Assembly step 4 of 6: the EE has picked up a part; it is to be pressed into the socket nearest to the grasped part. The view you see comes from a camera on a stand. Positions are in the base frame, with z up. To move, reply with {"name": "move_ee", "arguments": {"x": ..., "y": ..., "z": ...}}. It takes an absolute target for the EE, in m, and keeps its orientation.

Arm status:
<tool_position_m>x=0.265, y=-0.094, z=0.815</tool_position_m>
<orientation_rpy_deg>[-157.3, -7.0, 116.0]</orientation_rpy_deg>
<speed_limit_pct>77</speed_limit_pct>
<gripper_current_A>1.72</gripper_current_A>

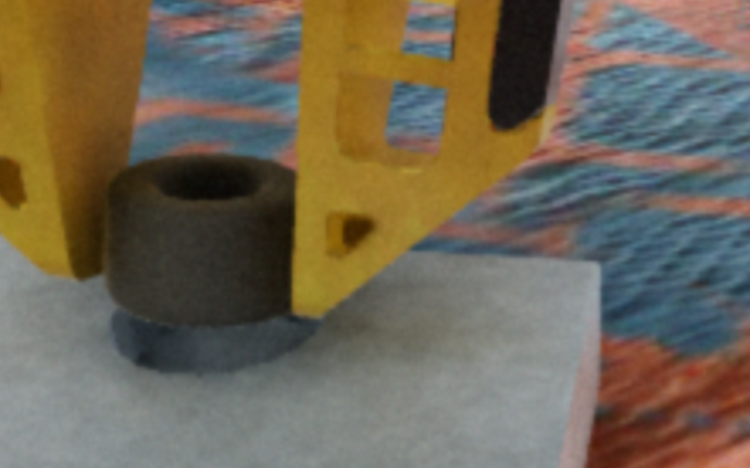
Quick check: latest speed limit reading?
77%
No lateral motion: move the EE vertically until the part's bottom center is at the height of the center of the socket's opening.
{"name": "move_ee", "arguments": {"x": 0.265, "y": -0.094, "z": 0.811}}
